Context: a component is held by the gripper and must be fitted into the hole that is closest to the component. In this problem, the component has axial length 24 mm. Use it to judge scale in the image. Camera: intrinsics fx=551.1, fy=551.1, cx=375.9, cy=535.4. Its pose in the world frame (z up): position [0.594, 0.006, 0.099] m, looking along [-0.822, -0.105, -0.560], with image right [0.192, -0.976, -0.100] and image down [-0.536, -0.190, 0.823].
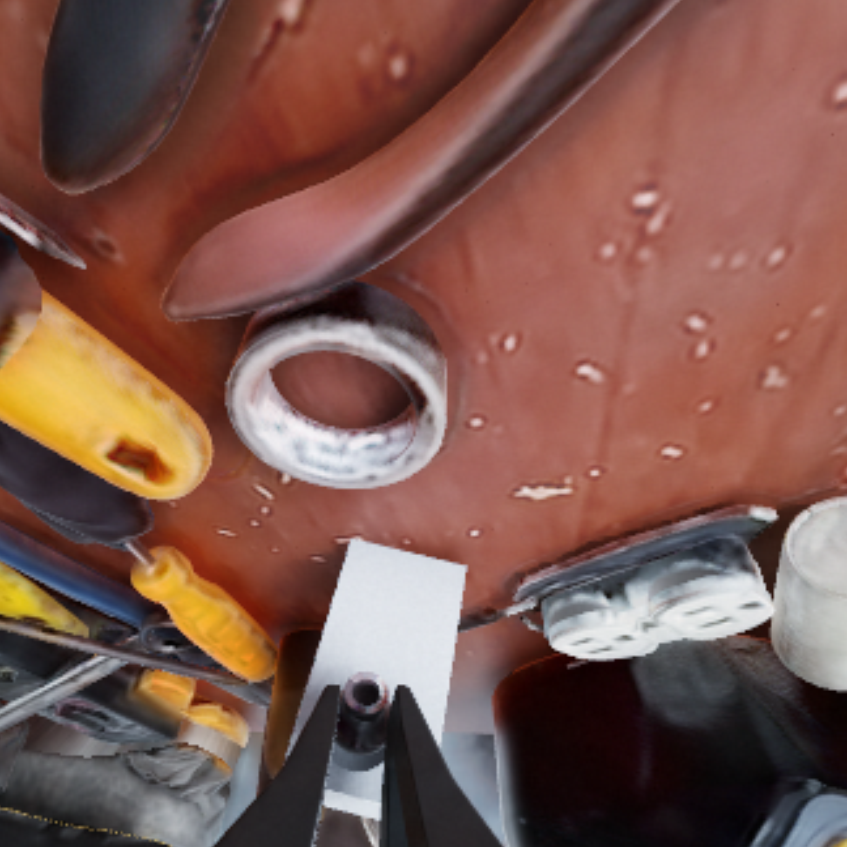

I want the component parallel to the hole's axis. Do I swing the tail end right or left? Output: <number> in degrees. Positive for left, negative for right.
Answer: 0

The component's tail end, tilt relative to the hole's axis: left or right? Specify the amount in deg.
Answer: 0 degrees

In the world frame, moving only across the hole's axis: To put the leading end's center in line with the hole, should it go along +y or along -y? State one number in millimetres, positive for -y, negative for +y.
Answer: 0

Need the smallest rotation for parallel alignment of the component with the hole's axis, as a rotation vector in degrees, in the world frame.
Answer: [0, -2, 0]

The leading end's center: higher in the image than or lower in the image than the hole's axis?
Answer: higher

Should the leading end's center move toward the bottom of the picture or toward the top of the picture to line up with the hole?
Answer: down

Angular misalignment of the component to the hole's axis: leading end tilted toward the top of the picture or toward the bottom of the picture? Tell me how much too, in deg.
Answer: 2 degrees down

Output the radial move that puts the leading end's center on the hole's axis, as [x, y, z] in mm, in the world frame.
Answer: [0.0, 0.4, 1.7]
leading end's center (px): (360, 725)
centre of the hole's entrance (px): (357, 735)
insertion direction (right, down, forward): [-0.10, 0.55, 0.83]
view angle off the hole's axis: 14 degrees
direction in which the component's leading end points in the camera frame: [-0.10, 0.58, 0.81]
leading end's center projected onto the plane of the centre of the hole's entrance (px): (359, 728)
